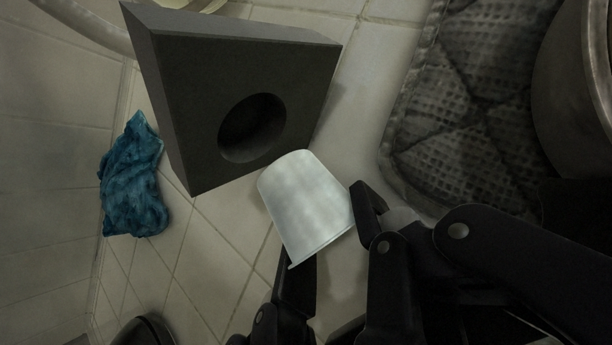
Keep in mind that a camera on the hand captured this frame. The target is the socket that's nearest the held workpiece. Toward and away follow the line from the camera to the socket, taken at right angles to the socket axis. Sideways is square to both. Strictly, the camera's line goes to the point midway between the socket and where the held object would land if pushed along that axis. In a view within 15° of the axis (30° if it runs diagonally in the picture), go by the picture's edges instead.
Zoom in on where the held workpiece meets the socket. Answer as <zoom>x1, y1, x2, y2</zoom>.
<zoom>160, 0, 430, 270</zoom>
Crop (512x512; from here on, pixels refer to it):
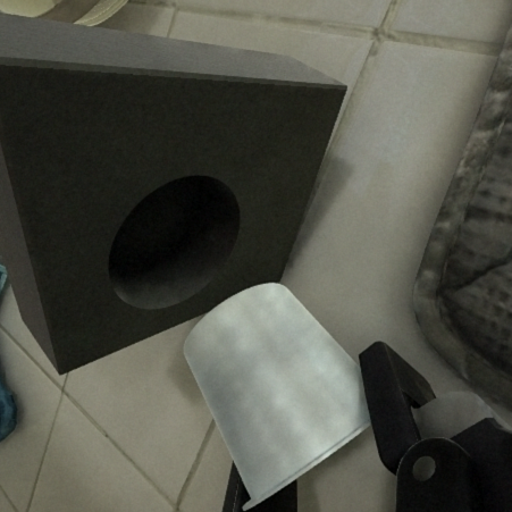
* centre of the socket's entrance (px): [181, 249]
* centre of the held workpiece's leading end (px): [236, 321]
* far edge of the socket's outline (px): [212, 280]
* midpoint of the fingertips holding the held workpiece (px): [324, 414]
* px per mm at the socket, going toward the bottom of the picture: 3.7
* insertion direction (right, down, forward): [-0.68, -0.63, 0.37]
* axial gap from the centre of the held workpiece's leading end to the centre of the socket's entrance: 17.4 mm
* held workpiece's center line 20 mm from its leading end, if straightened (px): [281, 365]

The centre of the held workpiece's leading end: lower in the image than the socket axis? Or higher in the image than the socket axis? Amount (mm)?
lower, 4.1 mm

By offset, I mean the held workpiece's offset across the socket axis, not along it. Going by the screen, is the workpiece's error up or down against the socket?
The error is down on the screen.

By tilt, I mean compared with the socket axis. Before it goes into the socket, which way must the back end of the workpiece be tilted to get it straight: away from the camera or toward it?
The back end must be tilted 4.7° toward the camera.

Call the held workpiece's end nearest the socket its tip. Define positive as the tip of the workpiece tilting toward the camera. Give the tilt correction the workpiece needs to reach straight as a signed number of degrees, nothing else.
-4.7

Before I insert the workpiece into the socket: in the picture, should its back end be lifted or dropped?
Lifted

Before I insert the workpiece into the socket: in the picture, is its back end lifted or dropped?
Dropped

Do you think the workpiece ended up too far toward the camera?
No

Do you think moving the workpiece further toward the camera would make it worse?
No
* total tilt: 12.1°
